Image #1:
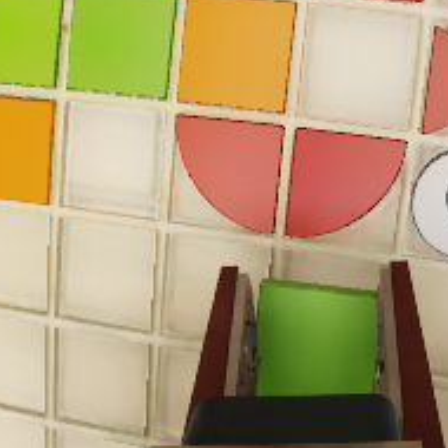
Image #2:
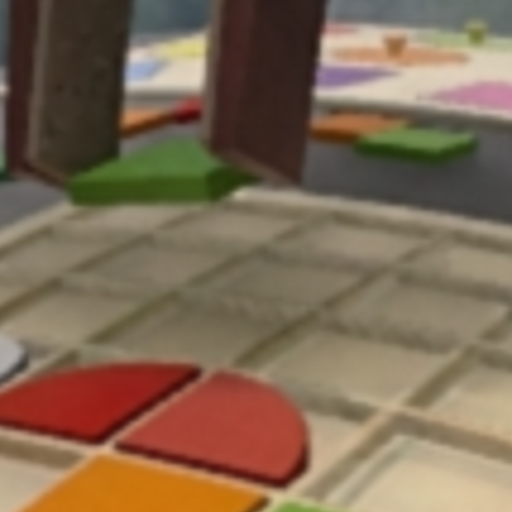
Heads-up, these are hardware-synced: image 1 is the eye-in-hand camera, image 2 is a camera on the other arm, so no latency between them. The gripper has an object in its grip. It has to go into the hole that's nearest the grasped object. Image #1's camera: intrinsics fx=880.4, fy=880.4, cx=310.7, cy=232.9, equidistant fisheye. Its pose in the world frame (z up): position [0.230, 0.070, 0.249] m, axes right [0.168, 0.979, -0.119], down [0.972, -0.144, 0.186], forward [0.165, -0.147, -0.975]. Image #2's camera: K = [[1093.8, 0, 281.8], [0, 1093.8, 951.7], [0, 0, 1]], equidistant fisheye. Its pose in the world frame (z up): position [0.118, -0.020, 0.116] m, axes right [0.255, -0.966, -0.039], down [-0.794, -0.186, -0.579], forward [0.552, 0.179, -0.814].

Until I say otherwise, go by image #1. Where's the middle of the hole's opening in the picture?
(328, 311)
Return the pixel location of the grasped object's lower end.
(316, 343)
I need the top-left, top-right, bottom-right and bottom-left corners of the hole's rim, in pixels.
(281, 249), (391, 264), (375, 371), (269, 355)
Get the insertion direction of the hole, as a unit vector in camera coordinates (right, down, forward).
[0.12, -0.19, 0.98]
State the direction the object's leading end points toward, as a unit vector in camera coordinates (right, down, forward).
[0.04, -0.19, 0.98]
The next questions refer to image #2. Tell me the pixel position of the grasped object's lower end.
(188, 182)
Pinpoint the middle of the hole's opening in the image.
(199, 323)
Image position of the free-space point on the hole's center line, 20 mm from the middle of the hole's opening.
(190, 212)
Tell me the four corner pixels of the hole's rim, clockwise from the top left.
(85, 342), (182, 288), (311, 308), (220, 365)
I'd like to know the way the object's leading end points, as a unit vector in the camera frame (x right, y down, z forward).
[0.11, 0.60, 0.79]
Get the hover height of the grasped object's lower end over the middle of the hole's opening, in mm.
25.1 mm
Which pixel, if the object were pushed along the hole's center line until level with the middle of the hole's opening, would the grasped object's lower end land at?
(200, 323)
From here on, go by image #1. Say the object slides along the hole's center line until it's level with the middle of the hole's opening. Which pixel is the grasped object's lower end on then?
(328, 311)
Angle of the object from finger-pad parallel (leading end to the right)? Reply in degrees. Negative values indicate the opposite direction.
0
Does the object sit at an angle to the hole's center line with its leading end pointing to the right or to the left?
Left
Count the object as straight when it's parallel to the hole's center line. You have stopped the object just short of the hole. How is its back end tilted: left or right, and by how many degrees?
Right, 4°
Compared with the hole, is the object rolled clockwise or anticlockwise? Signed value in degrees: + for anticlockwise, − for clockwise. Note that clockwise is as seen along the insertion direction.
0
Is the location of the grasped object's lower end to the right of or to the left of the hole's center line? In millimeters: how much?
0.0 mm
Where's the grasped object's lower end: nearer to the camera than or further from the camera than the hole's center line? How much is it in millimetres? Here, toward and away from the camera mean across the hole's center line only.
Further, 0.1 mm
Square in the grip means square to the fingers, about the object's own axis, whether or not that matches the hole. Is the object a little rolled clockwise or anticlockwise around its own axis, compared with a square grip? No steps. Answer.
Clockwise
